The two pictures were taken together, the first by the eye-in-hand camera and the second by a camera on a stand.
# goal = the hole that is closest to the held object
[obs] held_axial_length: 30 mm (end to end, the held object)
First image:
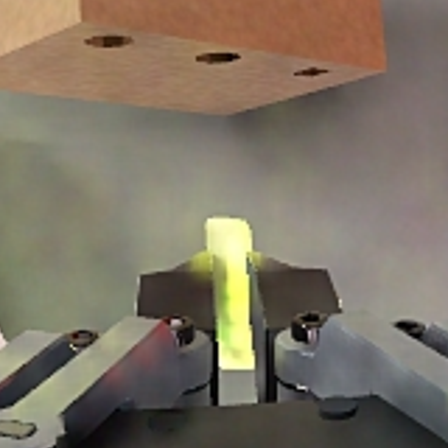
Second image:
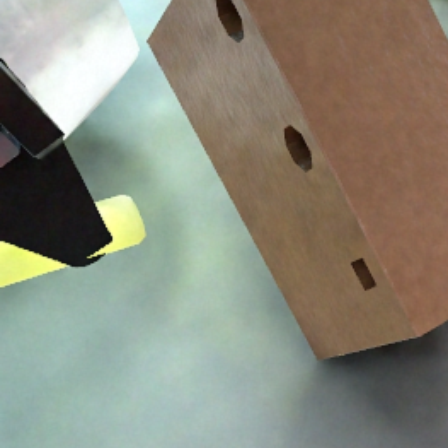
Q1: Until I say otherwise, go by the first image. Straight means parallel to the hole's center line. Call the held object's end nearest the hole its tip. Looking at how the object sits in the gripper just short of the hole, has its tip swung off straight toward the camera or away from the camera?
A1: Its tip has swung 8° away from the camera.
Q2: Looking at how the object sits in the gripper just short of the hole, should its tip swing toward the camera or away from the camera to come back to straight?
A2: Its tip should swing 8° toward the camera.
